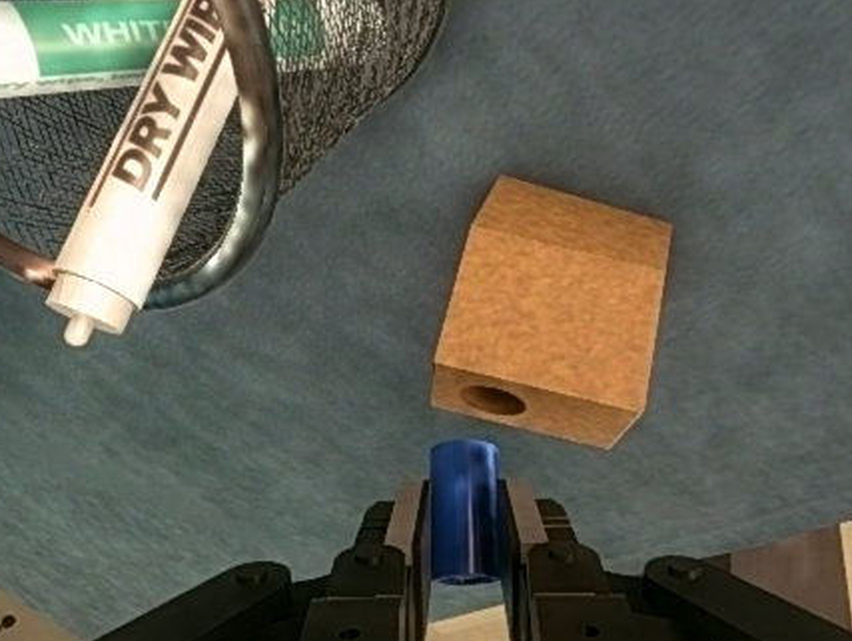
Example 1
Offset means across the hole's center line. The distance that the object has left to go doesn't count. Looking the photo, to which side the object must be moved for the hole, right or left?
Right
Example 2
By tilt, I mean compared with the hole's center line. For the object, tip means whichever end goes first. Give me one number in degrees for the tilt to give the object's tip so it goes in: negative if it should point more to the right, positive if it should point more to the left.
-15°
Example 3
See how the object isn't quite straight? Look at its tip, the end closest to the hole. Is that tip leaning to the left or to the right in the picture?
Left
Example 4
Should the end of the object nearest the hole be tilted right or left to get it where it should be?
right
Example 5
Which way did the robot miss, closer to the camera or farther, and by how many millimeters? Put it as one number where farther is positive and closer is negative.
-6 mm
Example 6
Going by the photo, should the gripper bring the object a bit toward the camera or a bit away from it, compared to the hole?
A bit away from the camera, 6 mm.
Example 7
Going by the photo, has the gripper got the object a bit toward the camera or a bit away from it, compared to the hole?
A bit toward the camera, 6 mm.
